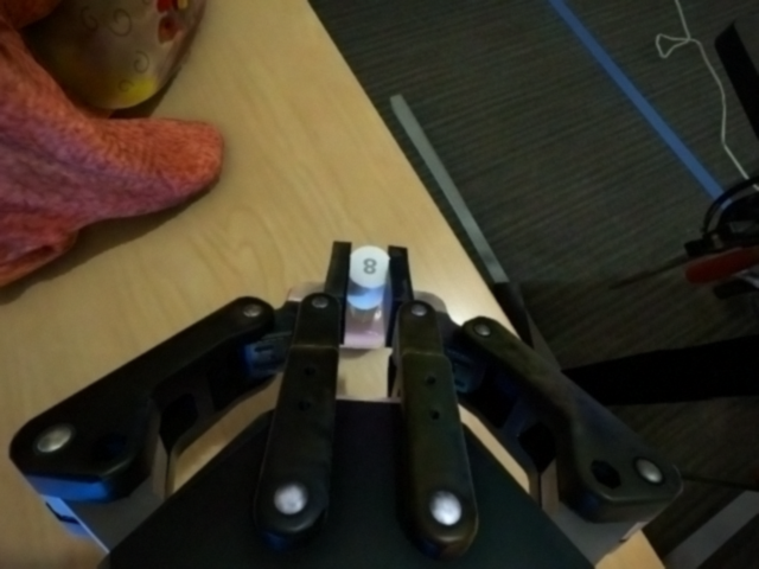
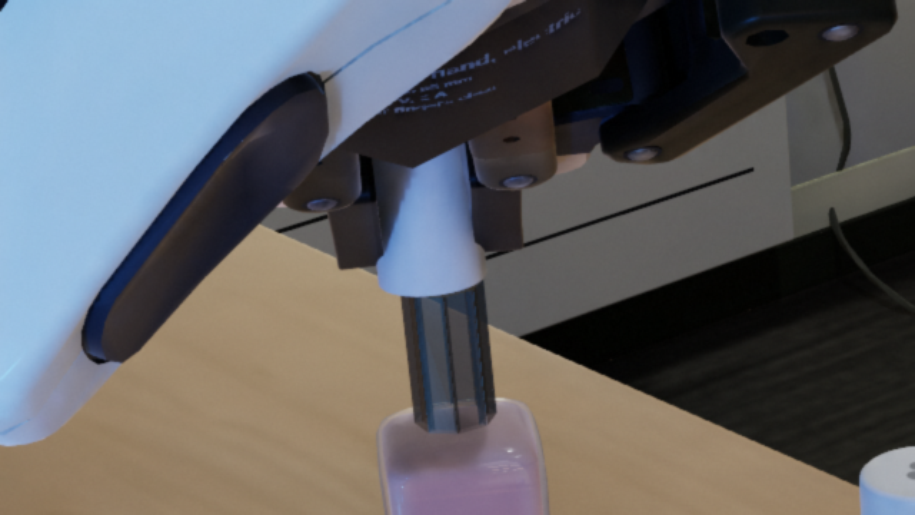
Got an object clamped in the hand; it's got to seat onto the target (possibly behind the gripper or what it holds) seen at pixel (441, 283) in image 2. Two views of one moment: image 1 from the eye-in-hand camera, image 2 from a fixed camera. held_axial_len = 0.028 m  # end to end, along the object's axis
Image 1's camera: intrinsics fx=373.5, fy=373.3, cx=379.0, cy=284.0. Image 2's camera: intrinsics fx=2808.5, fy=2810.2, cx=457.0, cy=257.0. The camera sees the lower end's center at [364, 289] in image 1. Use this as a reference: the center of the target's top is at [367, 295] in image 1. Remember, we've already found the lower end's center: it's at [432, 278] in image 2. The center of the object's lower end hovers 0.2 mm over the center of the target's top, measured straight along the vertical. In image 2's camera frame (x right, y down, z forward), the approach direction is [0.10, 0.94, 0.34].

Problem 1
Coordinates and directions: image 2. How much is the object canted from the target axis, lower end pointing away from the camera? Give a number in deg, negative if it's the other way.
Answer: -1.3
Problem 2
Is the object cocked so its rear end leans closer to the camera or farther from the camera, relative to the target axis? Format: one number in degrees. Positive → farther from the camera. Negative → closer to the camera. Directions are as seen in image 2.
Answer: 1.3
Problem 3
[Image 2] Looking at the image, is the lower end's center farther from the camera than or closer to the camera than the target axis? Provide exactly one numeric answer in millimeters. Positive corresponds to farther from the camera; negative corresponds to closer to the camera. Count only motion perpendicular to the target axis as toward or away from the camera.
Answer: 2.2
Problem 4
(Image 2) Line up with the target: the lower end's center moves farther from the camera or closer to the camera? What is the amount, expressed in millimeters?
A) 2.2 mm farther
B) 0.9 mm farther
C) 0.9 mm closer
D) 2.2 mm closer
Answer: D
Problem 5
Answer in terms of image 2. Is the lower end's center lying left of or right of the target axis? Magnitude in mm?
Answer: Left, 1.4 mm
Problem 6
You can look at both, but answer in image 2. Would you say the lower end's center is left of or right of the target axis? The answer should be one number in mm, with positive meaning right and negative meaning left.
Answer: -1.4
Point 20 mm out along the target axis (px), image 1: [371, 280]
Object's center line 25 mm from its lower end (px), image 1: [369, 268]
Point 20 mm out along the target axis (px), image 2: [429, 166]
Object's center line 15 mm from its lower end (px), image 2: [422, 190]
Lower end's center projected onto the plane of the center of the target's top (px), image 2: [432, 279]
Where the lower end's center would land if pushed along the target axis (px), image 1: [364, 290]
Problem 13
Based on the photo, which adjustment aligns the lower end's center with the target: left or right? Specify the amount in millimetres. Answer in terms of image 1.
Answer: Right, 1.7 mm
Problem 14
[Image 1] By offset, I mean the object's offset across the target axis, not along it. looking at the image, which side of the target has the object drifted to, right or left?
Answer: left
